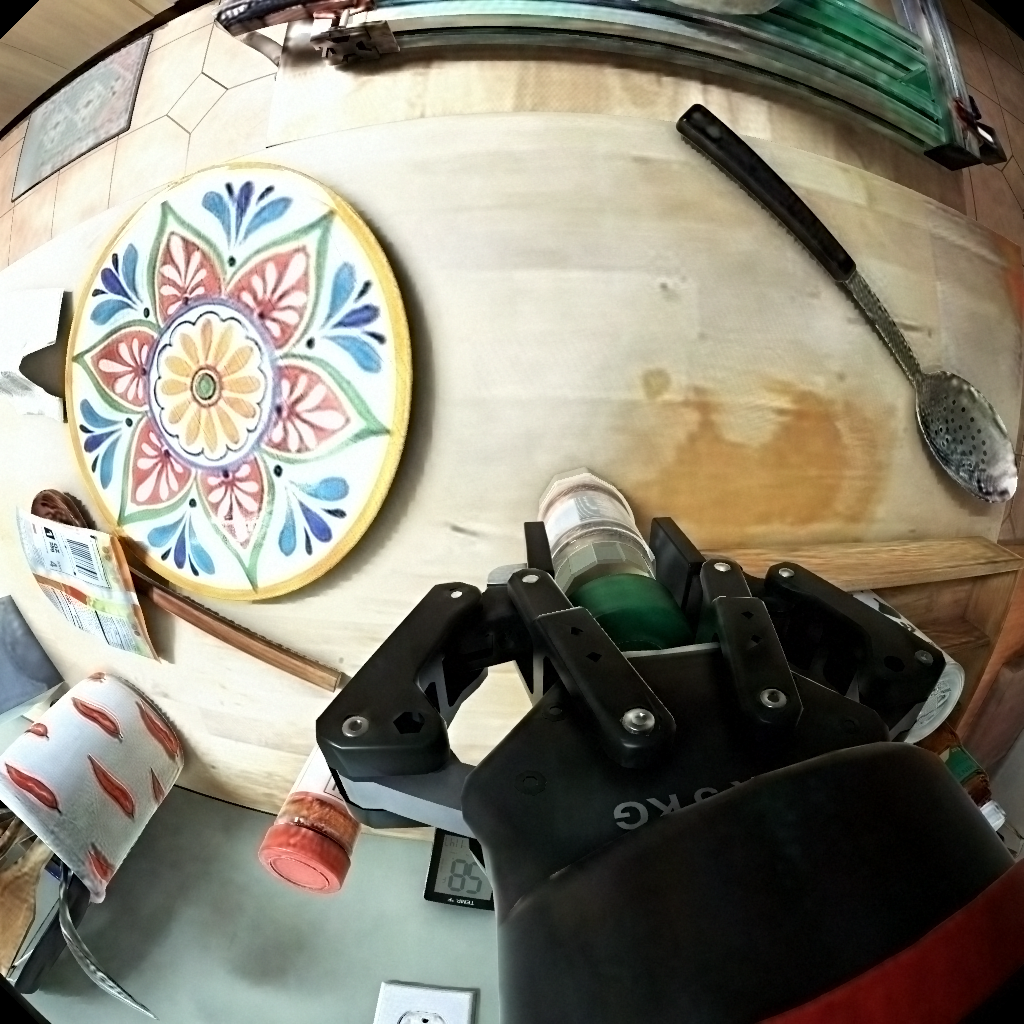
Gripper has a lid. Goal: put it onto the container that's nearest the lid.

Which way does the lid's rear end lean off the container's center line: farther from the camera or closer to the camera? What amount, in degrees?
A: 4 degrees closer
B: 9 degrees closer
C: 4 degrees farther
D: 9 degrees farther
D
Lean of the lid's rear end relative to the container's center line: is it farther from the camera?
yes
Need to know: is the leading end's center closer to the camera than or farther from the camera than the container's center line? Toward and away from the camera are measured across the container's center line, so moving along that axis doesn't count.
farther
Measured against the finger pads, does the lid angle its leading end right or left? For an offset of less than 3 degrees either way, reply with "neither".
neither
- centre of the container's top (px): (610, 607)
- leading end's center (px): (615, 626)
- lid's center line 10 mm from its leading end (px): (622, 648)
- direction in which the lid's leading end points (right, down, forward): [-0.01, -0.44, 0.90]
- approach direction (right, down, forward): [0.04, -0.30, 0.95]
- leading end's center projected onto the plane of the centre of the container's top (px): (611, 613)
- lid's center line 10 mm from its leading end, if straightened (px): (621, 644)
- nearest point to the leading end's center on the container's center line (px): (614, 620)
